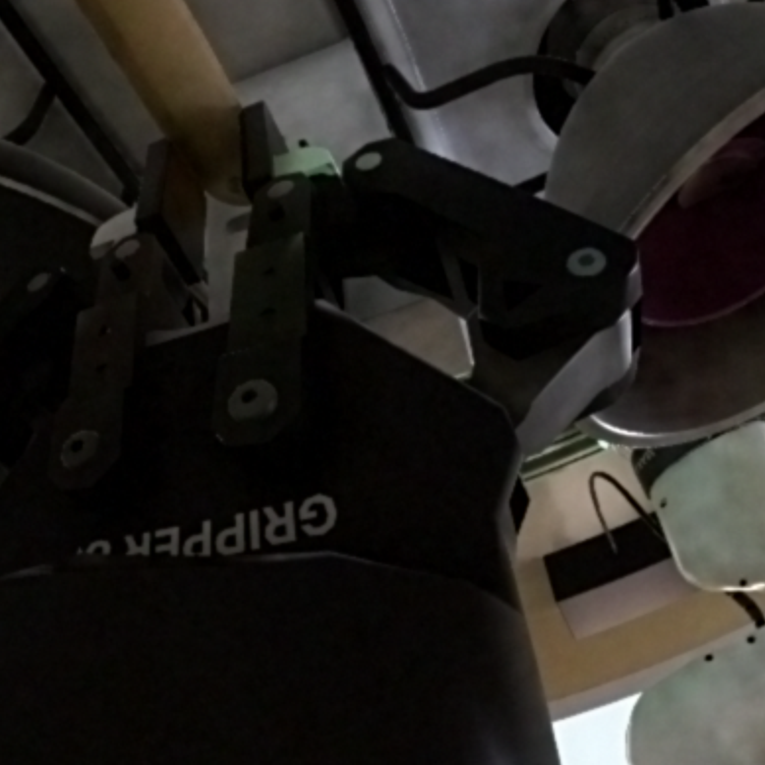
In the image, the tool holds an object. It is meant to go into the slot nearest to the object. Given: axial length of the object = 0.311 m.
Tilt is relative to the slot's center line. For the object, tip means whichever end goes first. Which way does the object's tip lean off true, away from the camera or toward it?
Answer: Away
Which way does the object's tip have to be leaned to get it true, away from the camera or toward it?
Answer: Toward
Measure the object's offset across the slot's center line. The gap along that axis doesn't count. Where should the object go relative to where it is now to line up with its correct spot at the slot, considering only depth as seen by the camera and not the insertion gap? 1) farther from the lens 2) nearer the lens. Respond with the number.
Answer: 2
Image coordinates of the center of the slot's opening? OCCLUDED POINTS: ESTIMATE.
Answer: [260, 215]
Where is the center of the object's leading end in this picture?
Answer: [249, 197]
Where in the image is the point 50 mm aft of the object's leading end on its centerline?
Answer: [168, 70]
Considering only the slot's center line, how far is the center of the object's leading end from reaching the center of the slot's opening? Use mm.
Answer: 6.1 mm
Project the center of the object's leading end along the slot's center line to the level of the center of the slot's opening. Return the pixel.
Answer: [257, 213]
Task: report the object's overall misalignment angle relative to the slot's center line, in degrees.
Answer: 10.7°
